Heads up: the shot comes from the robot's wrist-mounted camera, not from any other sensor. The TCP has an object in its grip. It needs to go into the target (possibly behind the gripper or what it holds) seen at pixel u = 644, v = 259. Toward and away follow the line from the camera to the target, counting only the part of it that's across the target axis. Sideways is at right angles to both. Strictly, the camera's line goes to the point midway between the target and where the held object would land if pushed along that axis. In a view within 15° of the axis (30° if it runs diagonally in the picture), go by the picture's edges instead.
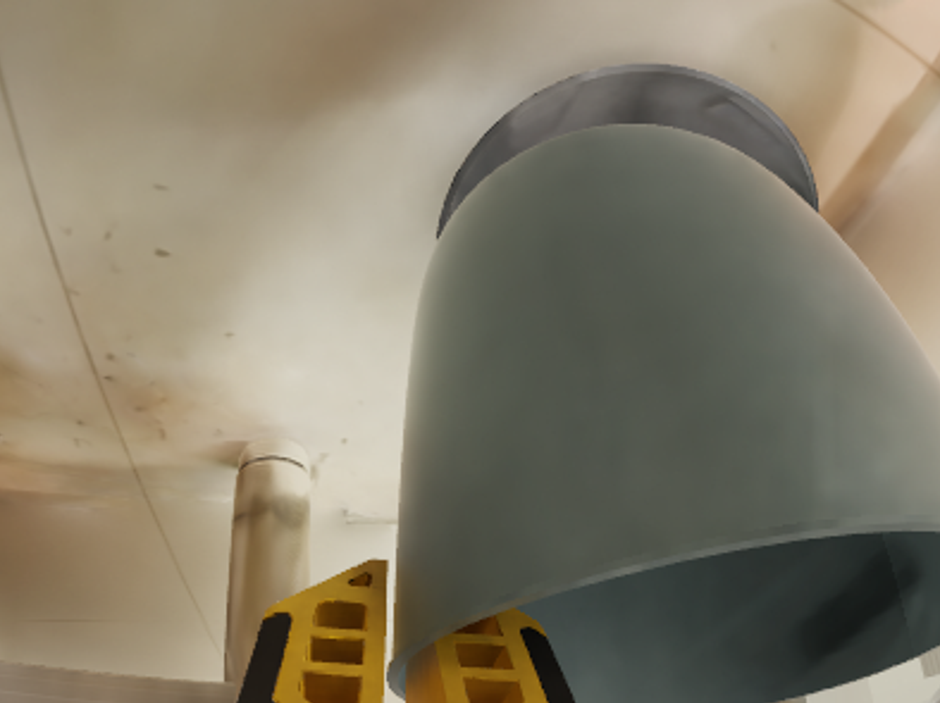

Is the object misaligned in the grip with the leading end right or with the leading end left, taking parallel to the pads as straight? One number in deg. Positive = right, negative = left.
-1
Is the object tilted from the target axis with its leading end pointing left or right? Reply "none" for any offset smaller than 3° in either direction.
Right
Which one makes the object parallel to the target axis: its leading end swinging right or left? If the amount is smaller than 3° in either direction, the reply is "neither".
Left
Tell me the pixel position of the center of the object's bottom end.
[623, 298]
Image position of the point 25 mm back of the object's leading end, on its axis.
[639, 343]
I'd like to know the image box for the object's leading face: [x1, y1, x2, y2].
[427, 123, 800, 416]
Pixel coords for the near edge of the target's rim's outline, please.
[543, 98]
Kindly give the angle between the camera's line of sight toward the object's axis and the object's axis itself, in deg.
44
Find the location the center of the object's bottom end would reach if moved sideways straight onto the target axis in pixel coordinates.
[666, 298]
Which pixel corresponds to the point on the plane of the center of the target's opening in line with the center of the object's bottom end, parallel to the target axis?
[602, 259]
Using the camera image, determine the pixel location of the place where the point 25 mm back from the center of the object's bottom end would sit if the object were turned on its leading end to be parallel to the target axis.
[644, 342]
